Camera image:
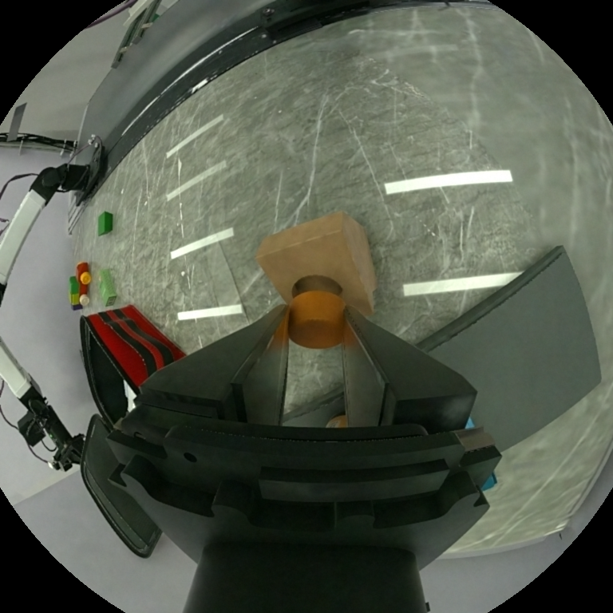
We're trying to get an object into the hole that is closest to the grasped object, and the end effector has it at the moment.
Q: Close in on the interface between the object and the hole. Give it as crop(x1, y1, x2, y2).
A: crop(260, 240, 390, 370)
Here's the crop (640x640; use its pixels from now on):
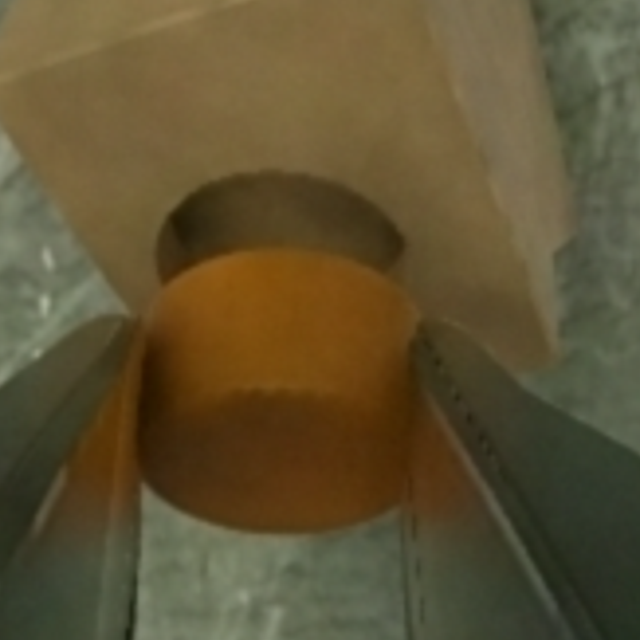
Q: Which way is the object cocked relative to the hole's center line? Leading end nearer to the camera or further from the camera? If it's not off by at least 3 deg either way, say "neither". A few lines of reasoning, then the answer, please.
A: If it were straight, the object would be seen about 48° from end-on
It's seen about 54° from end-on
Its tail end leans 54 - 48 = 6° further from the camera, so its leading end points nearer to the camera
Answer: nearer
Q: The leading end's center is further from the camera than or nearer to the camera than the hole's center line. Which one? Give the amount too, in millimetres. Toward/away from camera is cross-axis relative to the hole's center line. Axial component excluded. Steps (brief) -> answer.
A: Leading end at (283, 340), hole at (282, 269)
Gap along the axis ≈ 16.2 mm
Pushed straight in, it lands at (297, 232)
Its miss has a component of 39.6 px nearer to the camera
Scale that way ≈ 6.46 px/mm
Offset = 39.6 / 6.46 = 6.1 mm
Answer: nearer, 6.1 mm
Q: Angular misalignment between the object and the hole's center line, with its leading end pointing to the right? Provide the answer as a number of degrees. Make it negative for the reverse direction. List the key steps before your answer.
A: Leading end at (283, 340)
10 mm back along its center line: (281, 424)
If it were straight, that would be at (273, 418)
The difference has a component of 8.9 px to the right
At about 10.47 px/mm, that's 8.9 / 10.47 = 0.9 mm
Its tail end leans asin(0.9 / 10) = 5° that way, so its leading end points to the left
Answer: -5
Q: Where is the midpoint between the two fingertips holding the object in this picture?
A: (278, 465)
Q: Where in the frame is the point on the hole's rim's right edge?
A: (409, 287)
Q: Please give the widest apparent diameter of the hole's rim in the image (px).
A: 257 px
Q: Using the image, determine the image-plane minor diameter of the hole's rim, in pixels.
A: 183 px
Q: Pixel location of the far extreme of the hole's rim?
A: (271, 354)
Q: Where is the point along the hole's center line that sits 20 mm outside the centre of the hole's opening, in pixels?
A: (262, 406)
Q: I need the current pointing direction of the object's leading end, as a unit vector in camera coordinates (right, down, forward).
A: [0.05, -0.80, 0.60]
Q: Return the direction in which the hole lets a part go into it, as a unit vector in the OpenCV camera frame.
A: [0.13, -0.73, 0.67]
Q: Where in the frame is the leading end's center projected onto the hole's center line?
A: (266, 378)
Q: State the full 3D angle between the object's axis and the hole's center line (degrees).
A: 7 deg
